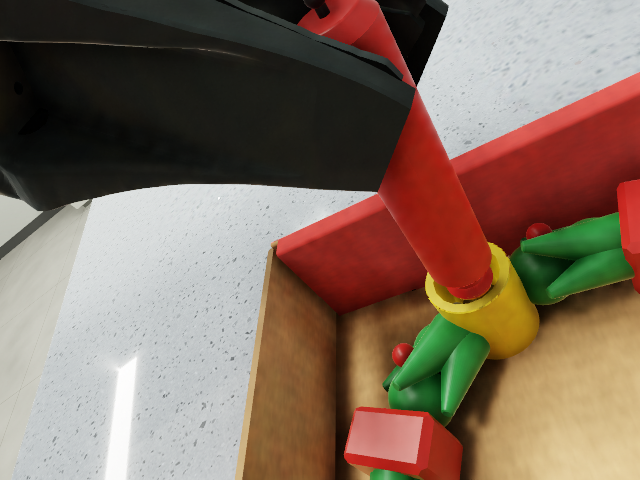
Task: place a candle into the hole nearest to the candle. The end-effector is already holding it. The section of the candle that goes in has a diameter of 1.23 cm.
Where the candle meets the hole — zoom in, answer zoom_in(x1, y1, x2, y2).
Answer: zoom_in(370, 170, 600, 400)
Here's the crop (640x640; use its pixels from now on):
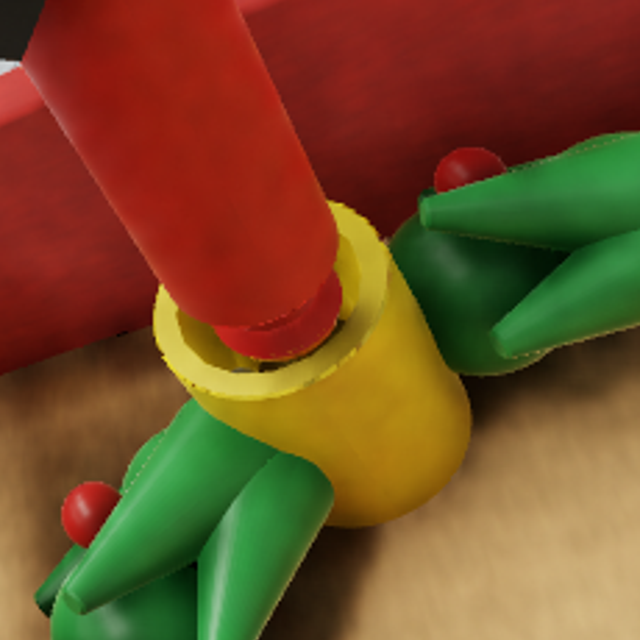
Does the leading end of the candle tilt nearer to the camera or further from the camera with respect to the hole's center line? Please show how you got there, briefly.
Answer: Leading end at (280, 311)
30 mm back along its center line: (172, 113)
If it were straight, that would be at (146, 111)
The difference has a component of 14.5 px nearer to the camera
At about 8.1 px/mm, that's 14.5 / 8.1 = 1.8 mm
Its back end leans asin(1.8 / 30) = 3° that way, so its leading end points further from the camera
Final answer: Further
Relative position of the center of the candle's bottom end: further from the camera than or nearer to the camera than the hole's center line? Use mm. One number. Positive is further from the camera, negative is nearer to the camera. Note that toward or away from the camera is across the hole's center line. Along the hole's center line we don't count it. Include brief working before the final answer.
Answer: Leading end at (280, 311), hole at (265, 292)
Gap along the axis ≈ 2.4 mm
Pushed straight in, it lands at (289, 325)
Its miss has a component of 40.8 px nearer to the camera
Scale that way ≈ 8.12 px/mm
Offset = 40.8 / 8.12 = 5.0 mm
Final answer: -5.0
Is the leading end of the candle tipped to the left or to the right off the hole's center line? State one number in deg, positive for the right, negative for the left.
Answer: -3
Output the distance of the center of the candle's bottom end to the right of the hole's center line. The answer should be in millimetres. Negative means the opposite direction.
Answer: 0.1
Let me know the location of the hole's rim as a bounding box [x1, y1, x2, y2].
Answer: [177, 216, 360, 373]
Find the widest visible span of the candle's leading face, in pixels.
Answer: 132 px
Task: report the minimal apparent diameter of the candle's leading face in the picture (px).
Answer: 105 px
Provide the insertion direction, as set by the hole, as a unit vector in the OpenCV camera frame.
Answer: [0.55, 0.60, 0.58]
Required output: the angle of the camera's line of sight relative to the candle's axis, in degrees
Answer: 36°
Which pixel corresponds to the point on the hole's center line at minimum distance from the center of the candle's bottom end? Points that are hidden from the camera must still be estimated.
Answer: (256, 278)
